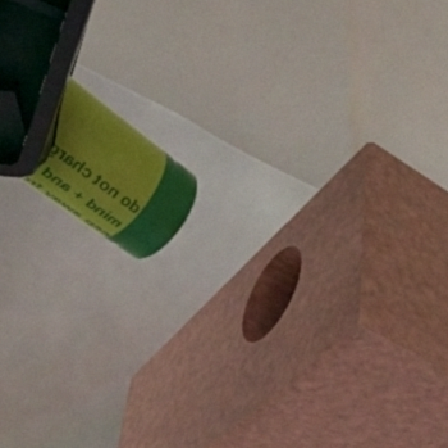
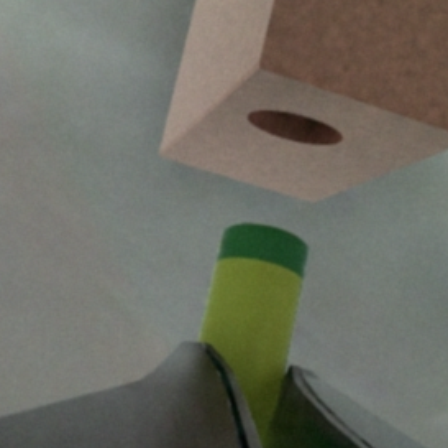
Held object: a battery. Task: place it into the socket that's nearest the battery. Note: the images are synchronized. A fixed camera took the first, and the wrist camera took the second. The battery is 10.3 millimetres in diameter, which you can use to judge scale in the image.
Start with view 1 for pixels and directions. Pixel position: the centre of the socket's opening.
(271, 294)
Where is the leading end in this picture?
(174, 224)
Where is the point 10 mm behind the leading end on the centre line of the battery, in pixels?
(91, 162)
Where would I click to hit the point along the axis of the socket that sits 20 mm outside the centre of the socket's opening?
(98, 203)
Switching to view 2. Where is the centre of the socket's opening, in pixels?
(295, 128)
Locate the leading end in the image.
(268, 230)
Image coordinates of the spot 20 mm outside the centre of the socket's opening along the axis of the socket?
(255, 295)
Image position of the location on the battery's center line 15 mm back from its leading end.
(241, 355)
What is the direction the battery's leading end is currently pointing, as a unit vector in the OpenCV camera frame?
[0.20, -0.95, 0.22]
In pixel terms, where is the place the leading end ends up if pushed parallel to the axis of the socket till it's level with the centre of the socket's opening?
(293, 123)
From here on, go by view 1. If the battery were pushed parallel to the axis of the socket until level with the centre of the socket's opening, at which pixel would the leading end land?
(280, 281)
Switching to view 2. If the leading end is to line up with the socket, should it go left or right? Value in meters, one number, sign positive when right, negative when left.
0.000
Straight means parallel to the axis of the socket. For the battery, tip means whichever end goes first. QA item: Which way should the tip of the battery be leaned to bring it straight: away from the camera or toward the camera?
The tip should be leaned 10° toward the camera.
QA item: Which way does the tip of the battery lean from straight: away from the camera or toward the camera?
The tip leans 10° away from the camera.
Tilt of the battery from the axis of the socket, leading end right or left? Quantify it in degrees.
Left, 1 degree
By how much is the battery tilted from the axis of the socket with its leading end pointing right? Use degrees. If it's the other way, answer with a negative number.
-1
